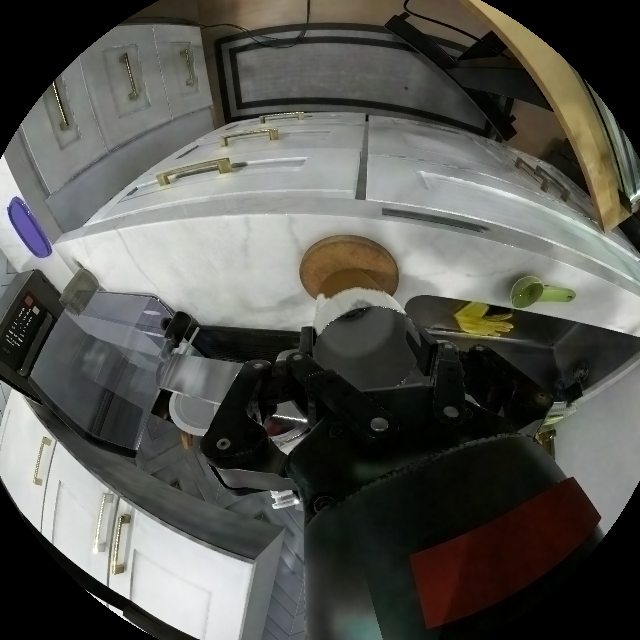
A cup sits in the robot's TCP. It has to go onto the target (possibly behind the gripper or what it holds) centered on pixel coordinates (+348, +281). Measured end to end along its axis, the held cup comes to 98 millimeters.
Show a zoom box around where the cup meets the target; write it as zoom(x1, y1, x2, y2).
zoom(220, 190, 480, 450)
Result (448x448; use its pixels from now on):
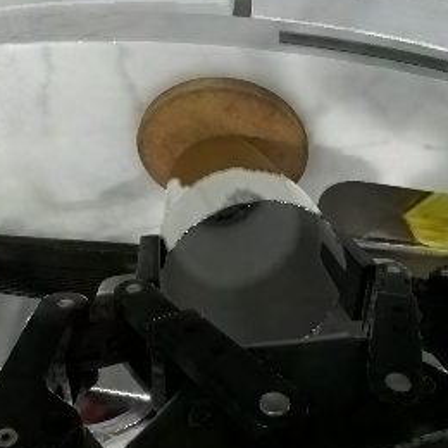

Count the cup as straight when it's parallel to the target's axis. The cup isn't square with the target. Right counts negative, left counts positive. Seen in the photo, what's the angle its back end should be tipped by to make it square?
11°

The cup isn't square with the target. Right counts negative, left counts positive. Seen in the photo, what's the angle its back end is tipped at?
-11°

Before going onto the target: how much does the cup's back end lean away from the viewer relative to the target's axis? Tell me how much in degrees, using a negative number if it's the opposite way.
-28

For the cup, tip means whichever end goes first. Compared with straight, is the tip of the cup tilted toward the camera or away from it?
The tip is tilted 28° away from the camera.
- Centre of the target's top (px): (220, 157)
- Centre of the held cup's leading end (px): (218, 181)
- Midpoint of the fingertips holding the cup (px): (239, 249)
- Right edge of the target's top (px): (305, 170)
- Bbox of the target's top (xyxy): [136, 88, 307, 210]
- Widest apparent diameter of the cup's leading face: 87 px
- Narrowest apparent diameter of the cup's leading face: 80 px
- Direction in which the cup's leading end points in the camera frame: [-0.04, -0.47, 0.88]
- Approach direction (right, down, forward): [0.17, -0.81, 0.57]
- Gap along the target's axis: 19 mm
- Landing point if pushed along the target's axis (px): (221, 157)
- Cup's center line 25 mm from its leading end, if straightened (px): (212, 217)
